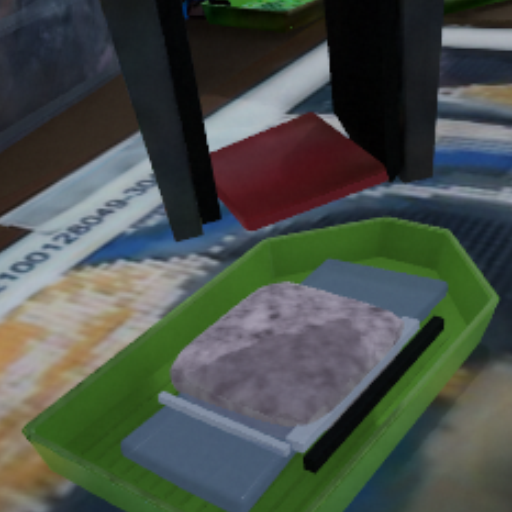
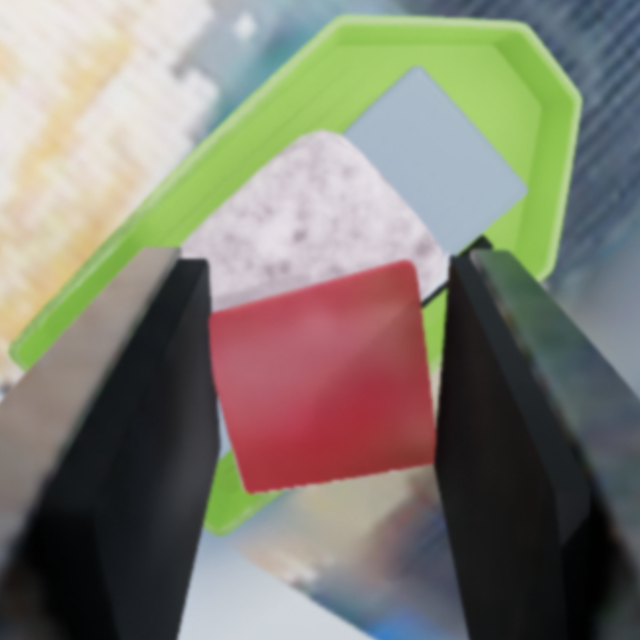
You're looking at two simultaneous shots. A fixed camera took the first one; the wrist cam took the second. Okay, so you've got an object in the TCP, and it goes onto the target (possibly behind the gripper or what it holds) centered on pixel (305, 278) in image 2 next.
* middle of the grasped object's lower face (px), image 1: (284, 173)
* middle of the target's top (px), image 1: (287, 334)
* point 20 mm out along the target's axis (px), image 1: (282, 230)
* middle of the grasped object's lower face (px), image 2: (323, 380)
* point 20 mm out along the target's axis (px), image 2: (314, 326)
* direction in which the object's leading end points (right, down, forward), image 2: [-0.01, -0.39, 0.92]
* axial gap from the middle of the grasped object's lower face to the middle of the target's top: 30.6 mm
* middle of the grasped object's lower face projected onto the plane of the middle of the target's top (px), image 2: (307, 292)
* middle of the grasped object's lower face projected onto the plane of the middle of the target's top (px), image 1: (292, 340)
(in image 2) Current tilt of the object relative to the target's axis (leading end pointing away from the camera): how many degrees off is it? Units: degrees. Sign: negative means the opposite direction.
-3
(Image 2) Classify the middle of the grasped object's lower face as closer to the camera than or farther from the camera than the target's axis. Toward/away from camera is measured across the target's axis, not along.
farther
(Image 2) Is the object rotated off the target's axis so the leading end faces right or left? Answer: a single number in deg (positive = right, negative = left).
5
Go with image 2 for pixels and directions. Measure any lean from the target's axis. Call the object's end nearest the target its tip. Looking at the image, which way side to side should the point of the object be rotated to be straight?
Left
